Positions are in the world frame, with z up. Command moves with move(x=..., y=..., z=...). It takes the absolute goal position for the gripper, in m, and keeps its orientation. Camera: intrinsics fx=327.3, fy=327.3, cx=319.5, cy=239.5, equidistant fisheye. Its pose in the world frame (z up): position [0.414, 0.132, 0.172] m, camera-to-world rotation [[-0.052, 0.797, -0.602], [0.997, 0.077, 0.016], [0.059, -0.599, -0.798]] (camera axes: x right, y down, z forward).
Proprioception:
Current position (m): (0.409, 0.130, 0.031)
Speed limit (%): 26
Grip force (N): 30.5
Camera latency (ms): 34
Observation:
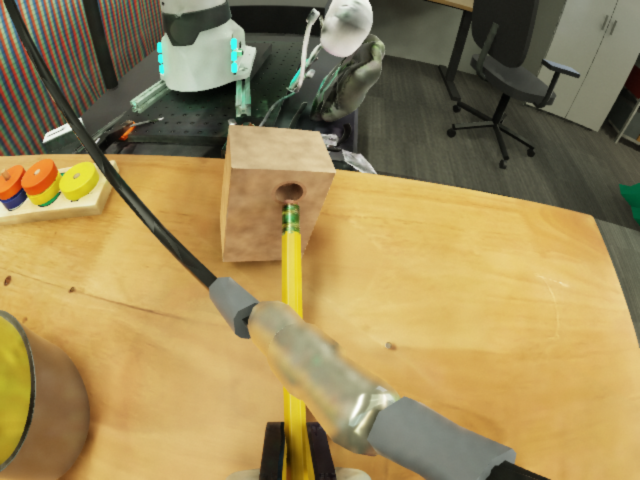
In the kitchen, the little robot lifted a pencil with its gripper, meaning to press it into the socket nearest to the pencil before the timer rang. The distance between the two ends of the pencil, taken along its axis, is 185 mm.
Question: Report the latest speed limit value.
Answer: 26%
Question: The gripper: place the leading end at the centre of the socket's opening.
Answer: move(x=0.408, y=0.129, z=0.035)
